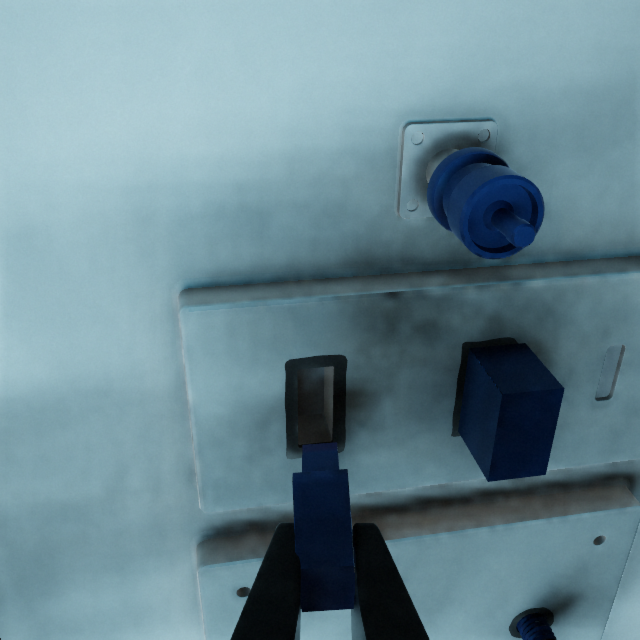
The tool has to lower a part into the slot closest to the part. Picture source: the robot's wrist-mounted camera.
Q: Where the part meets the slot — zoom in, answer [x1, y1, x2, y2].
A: [240, 280, 600, 640]
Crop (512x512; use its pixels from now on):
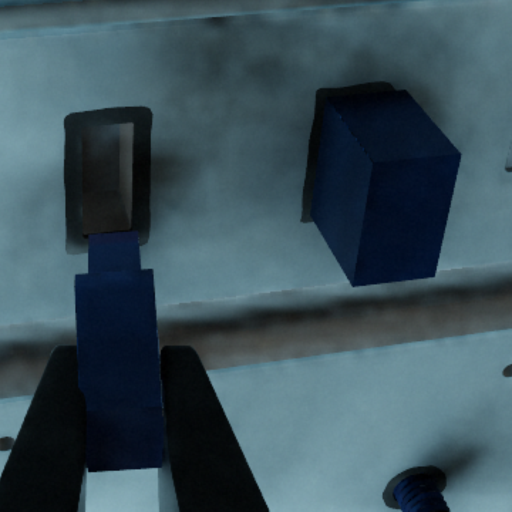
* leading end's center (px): (118, 286)
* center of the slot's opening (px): (108, 182)
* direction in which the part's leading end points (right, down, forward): [-0.02, -0.45, 0.89]

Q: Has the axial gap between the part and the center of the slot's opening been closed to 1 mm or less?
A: no
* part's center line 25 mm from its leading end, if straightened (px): (158, 437)
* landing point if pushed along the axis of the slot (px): (106, 238)

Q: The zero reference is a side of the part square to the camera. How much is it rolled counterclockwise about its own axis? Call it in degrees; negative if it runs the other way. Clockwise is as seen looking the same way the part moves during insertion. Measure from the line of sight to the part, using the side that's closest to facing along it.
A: 3

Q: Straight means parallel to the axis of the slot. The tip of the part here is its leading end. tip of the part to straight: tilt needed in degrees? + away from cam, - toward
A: -4°

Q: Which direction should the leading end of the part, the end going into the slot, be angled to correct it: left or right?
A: left

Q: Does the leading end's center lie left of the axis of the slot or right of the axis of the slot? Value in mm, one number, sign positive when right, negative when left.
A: -2

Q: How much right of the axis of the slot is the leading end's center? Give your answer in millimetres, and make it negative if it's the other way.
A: -2

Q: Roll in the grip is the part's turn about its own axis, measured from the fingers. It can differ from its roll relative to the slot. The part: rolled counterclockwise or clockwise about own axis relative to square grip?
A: counterclockwise

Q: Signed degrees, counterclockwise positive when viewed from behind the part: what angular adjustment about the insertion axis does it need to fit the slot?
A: -4

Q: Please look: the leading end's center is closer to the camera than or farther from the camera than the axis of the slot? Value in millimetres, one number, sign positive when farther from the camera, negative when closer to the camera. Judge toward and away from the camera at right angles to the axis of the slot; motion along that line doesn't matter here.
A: 10

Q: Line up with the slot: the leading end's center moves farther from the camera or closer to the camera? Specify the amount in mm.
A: closer, 10 mm
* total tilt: 9°
